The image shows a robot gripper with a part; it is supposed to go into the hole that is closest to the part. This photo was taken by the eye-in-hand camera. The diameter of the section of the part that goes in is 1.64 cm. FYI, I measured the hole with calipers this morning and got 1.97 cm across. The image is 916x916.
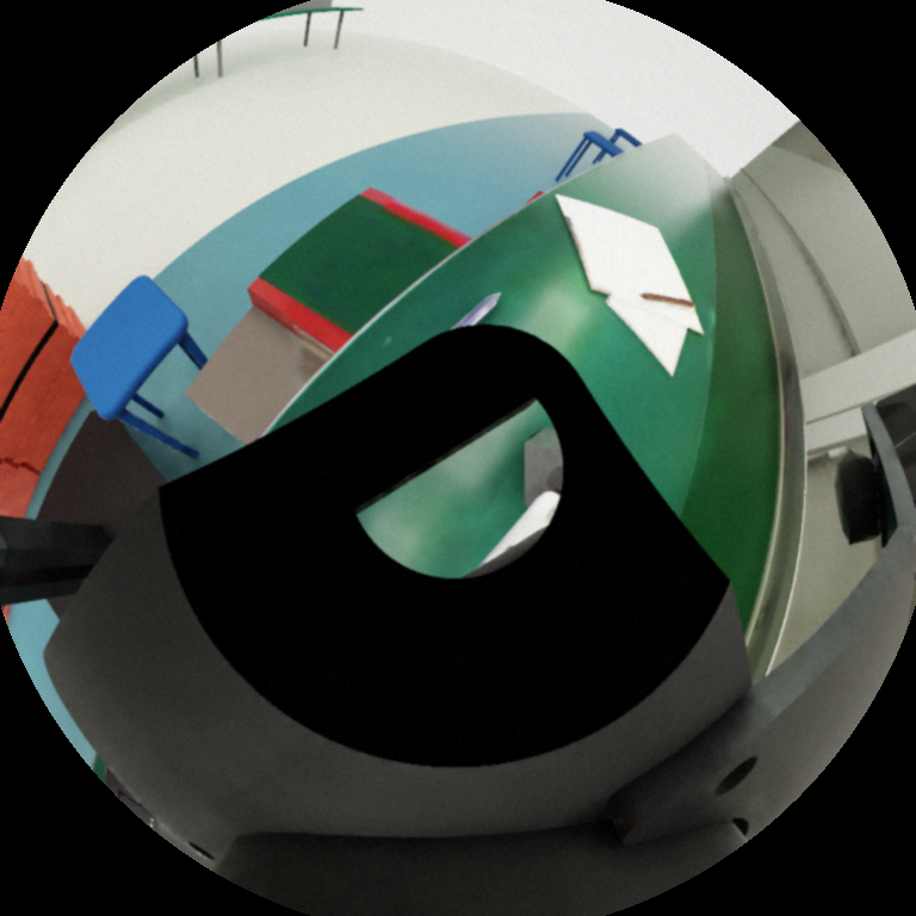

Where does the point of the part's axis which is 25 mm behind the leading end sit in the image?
[547, 508]

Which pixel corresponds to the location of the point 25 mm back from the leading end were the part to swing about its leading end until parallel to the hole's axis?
[548, 508]

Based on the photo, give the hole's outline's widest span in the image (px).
33

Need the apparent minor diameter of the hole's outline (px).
29

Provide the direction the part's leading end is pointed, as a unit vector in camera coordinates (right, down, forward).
[0.54, -0.33, 0.78]

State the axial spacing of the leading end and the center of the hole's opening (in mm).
1.4

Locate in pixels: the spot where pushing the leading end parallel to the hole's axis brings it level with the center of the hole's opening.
[561, 488]

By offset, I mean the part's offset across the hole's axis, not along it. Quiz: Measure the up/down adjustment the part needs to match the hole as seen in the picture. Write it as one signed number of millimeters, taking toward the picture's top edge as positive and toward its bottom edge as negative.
+4.6 mm

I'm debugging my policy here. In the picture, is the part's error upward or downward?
Downward

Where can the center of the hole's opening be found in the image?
[562, 481]

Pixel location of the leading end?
[561, 489]

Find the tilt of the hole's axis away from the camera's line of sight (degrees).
28
